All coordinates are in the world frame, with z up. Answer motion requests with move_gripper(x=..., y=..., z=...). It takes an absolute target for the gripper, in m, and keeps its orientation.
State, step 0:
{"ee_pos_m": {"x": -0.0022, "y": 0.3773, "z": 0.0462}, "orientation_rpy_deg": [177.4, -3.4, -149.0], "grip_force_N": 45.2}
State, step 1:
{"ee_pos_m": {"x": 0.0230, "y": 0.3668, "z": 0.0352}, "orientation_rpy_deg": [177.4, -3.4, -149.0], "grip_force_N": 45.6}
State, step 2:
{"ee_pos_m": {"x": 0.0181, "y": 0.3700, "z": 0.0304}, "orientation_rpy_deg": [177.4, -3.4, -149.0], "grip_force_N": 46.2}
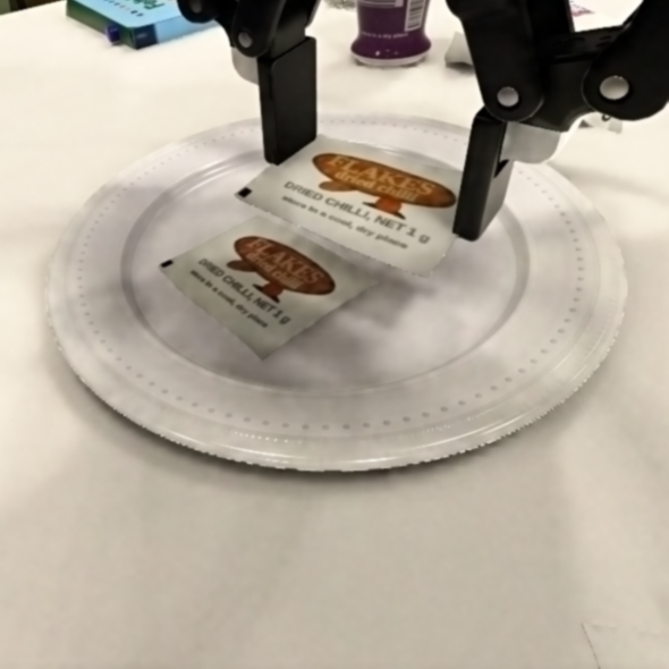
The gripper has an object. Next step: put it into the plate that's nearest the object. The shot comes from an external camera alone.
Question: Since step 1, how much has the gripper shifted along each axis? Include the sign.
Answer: {"x": -0.0049, "y": 0.0032, "z": -0.0048}
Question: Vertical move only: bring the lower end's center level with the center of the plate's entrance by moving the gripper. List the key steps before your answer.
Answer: Now at {"x": 0.0181, "y": 0.3700, "z": 0.0304}
Move by {"x": 0.0000, "y": 0.0000, "z": -0.0221}
x: 0.0181 + 0.0000 = 0.0181
y: 0.3700 + 0.0000 = 0.3700
z: 0.0304 - 0.0221 = 0.0083
Answer: move_gripper(x=0.0181, y=0.3700, z=0.0083)
